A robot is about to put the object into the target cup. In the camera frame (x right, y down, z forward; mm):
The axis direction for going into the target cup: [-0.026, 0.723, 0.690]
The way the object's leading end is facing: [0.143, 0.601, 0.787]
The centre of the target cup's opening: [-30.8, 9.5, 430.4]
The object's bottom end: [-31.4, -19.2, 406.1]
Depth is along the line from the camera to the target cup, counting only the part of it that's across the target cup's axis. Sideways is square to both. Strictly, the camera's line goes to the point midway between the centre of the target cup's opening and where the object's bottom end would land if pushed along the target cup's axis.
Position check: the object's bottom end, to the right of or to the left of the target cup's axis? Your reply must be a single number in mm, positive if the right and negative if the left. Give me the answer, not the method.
-1.4

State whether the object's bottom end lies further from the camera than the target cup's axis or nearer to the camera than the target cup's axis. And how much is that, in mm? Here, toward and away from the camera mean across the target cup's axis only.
2.4 mm further

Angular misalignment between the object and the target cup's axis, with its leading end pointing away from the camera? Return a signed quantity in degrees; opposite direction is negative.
8.2

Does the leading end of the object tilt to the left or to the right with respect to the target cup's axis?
Right
